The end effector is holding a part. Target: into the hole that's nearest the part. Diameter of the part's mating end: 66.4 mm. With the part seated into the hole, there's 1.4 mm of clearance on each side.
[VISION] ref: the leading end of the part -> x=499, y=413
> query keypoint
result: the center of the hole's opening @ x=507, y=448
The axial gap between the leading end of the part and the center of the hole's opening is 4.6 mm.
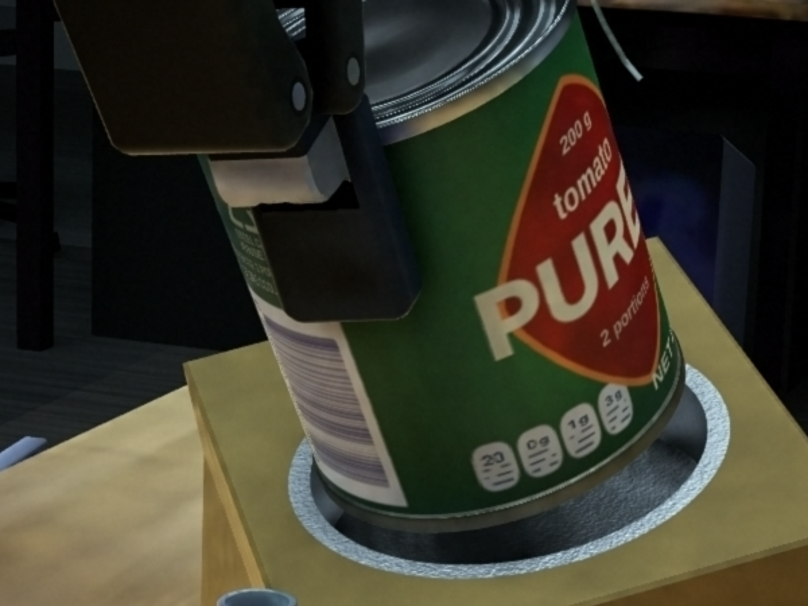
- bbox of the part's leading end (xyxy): [317, 304, 686, 534]
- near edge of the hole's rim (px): x=526, y=559
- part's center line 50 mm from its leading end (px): x=415, y=169
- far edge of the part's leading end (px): x=481, y=317
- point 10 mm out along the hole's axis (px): x=498, y=399
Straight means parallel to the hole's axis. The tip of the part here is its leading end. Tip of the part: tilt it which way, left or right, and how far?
7° to the left
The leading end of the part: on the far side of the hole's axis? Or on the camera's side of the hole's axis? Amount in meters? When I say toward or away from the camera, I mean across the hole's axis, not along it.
far side, 0.0044 m
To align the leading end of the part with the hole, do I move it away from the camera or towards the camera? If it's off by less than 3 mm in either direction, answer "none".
towards
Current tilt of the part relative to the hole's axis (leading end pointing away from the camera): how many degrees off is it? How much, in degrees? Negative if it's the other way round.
2
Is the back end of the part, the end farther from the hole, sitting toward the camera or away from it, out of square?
Toward the camera
